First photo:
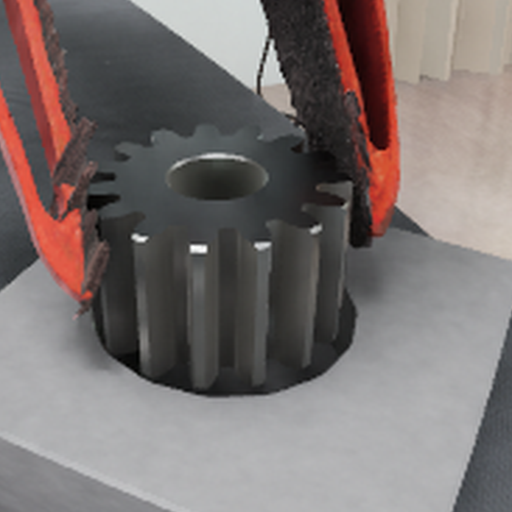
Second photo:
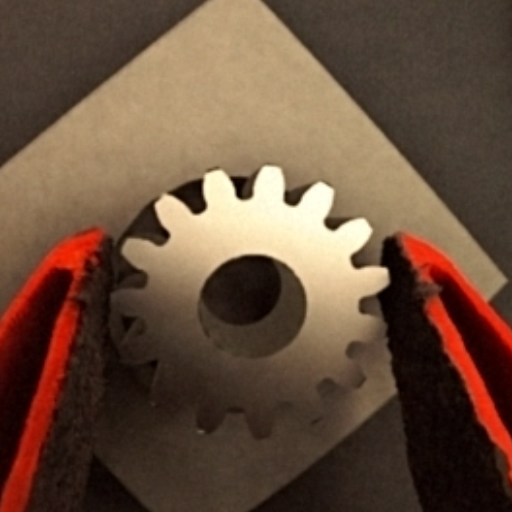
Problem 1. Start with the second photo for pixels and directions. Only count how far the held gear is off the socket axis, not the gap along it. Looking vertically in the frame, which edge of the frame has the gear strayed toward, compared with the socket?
The top edge
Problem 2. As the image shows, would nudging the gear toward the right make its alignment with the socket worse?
Yes
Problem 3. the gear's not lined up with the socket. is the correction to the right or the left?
to the left
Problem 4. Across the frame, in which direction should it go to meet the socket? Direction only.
left
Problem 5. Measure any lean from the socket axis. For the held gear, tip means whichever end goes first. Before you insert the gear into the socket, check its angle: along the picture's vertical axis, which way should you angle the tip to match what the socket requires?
Down
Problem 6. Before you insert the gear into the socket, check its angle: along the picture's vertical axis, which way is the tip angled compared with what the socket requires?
Up
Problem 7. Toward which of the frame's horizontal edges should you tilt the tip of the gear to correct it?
Toward the bottom edge
